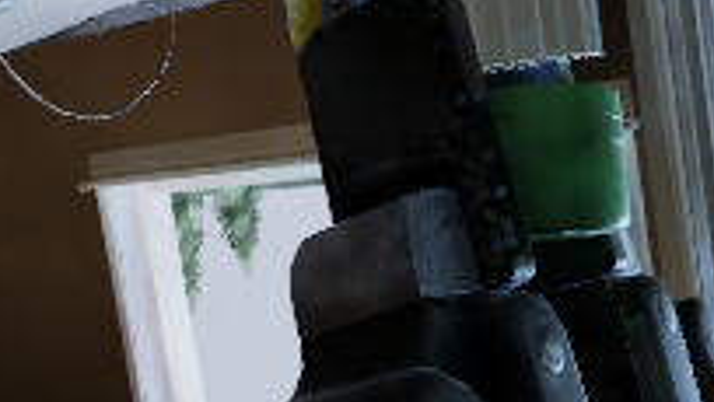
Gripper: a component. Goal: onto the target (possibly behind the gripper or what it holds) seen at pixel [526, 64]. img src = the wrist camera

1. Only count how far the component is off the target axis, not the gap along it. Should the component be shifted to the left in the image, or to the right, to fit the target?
It should be shifted to the right.
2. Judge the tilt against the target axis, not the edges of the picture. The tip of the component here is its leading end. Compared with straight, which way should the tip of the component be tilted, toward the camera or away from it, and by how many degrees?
Toward the camera, 12.0°
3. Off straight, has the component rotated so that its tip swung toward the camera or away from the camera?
Away from the camera
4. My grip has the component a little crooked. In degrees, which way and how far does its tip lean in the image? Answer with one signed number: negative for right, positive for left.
-2.0°
